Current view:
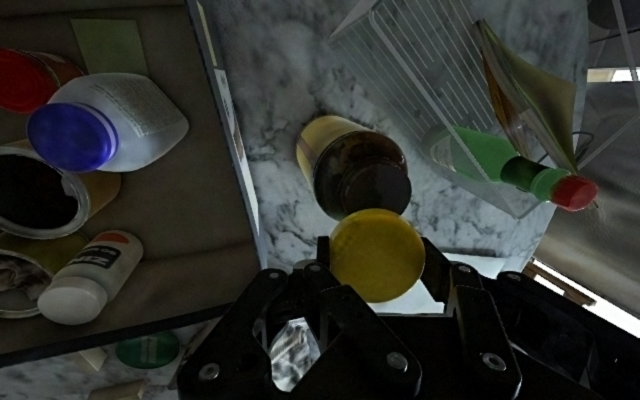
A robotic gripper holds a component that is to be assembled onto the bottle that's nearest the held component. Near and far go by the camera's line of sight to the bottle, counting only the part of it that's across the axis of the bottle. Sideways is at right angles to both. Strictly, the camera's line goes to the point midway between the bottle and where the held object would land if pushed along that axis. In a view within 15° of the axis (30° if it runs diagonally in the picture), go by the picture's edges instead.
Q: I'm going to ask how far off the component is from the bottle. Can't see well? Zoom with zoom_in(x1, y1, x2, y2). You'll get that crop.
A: zoom_in(250, 120, 460, 330)
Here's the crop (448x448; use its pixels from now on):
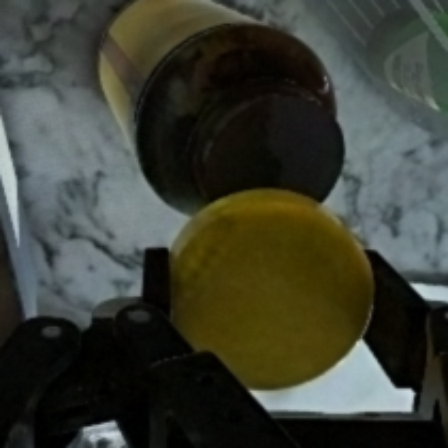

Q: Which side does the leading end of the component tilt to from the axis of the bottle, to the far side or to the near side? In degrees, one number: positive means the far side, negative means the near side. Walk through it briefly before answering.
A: If it were straight, the component would be seen about 43° from end-on
It's seen about 29° from end-on
Its rear end leans 43 - 29 = 14° to the near side, so its leading end points to the far side
=> 14

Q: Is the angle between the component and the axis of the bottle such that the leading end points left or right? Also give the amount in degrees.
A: right, 5°

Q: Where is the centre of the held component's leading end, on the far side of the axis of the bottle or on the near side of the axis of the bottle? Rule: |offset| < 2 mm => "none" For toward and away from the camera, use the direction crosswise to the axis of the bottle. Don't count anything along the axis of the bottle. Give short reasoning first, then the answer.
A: Leading end at [259, 279], bottle at [276, 168]
Gap along the axis ≈ 30.5 mm
Pushed straight on, it lands at [225, 227]
Its miss has a component of 14.4 px to the far side
Scale that way ≈ 2.43 px/mm
Offset = 14.4 / 2.43 = 5.9 mm
=> far side

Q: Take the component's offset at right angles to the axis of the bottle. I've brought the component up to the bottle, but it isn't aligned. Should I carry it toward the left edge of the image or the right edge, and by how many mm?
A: The right edge, 25.8 mm

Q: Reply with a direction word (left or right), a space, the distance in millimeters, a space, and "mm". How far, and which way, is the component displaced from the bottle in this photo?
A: left 25.8 mm
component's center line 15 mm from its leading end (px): [269, 306]
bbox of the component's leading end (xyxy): [163, 188, 357, 362]
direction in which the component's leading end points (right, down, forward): [0.03, -0.28, 0.96]
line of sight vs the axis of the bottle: 35°
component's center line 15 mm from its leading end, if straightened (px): [281, 312]
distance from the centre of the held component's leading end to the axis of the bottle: 26.5 mm
